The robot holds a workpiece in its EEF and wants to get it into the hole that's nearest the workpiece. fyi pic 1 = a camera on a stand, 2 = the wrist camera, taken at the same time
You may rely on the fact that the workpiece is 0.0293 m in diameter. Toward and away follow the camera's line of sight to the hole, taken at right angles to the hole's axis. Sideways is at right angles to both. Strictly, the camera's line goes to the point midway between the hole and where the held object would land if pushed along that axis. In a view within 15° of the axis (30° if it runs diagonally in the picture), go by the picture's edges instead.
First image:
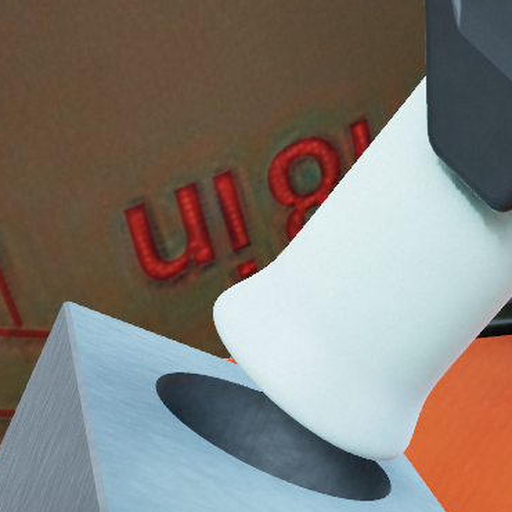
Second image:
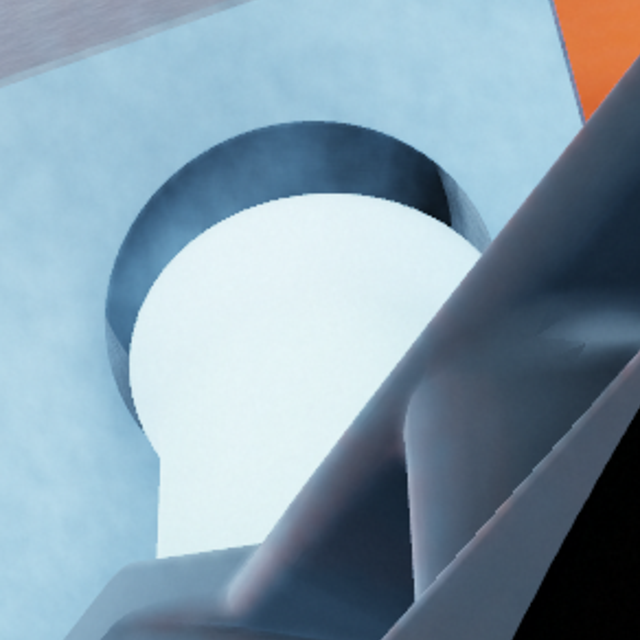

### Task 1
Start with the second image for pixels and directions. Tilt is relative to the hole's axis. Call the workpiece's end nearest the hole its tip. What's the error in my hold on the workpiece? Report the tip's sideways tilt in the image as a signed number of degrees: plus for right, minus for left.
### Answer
11.1°
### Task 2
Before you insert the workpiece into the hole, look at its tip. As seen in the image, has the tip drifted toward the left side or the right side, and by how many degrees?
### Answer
The right side, 11.1 degrees
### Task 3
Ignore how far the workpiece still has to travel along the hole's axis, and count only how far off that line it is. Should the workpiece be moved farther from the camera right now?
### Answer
No
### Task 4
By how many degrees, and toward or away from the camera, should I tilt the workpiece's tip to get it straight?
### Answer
9.8 degrees, away from the camera.
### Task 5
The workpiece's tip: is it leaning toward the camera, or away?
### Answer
toward
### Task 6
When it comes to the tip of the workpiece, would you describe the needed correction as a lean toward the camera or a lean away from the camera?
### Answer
Away
